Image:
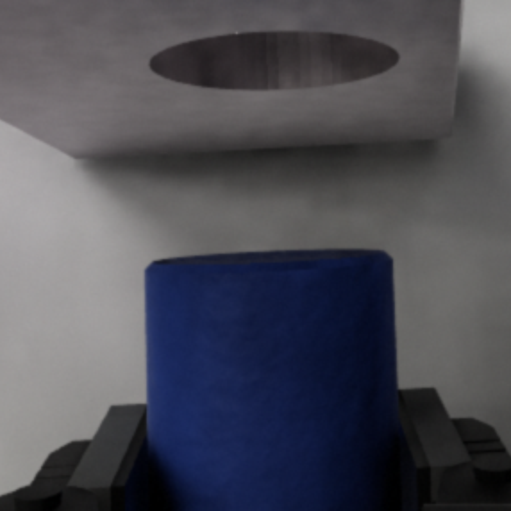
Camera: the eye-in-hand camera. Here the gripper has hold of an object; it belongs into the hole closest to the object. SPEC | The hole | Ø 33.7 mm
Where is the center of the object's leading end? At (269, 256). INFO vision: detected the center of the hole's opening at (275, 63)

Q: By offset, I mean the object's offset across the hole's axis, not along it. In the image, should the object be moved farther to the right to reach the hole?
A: Yes
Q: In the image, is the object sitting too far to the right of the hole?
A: No
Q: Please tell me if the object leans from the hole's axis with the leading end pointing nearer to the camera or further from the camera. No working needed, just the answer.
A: Nearer
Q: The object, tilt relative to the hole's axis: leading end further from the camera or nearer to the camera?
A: Nearer
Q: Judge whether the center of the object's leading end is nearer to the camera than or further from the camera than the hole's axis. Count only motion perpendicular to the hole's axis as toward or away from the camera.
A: Further
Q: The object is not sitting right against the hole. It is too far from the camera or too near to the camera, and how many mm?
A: Too far from the camera, by 3 mm.
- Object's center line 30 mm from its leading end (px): (276, 487)
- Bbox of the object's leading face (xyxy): [144, 248, 392, 265]
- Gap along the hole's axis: 26 mm
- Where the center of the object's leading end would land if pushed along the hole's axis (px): (264, 68)
